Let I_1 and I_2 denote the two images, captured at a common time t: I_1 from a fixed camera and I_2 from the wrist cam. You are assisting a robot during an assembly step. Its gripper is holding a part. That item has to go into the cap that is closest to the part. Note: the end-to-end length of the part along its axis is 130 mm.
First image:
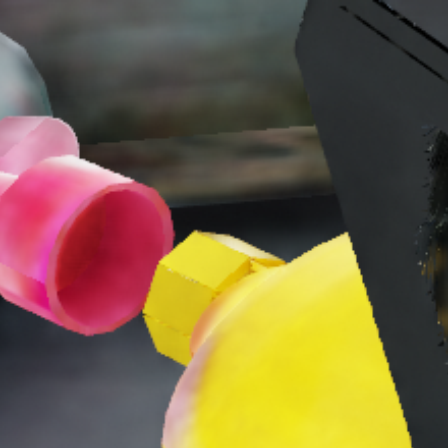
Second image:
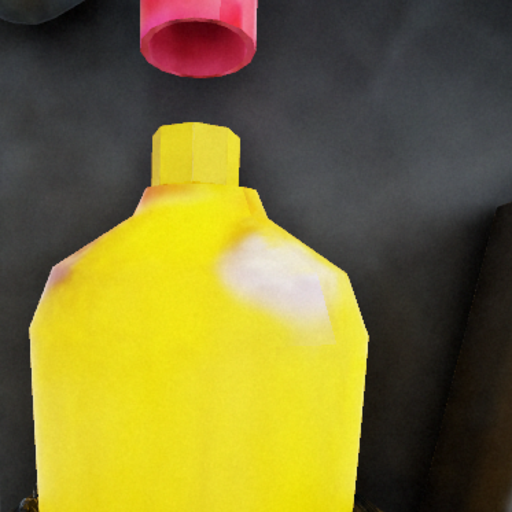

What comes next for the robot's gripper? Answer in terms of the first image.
It's lined up and straight, so guide it straight in.

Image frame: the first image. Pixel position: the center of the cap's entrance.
[109, 258]

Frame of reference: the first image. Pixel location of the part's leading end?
[194, 293]

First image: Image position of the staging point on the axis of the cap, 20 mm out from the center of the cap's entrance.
[224, 315]

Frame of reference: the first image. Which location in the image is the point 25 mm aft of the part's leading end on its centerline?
[351, 370]

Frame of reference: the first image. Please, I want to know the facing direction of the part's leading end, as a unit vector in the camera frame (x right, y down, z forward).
[-0.63, -0.35, 0.69]

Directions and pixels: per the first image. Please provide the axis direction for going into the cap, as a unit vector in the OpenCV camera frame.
[-0.63, -0.35, 0.70]

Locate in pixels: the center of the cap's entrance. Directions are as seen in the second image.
[197, 50]

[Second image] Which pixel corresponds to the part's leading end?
[196, 137]

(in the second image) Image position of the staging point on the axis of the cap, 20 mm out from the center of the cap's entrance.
[193, 171]

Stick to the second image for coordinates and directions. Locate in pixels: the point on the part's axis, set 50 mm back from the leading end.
[189, 412]

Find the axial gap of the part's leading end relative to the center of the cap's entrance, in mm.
14.5 mm

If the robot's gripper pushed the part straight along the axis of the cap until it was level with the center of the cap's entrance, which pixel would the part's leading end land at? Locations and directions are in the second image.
[199, 48]

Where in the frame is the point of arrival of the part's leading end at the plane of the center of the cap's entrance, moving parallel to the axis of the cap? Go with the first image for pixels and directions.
[111, 253]
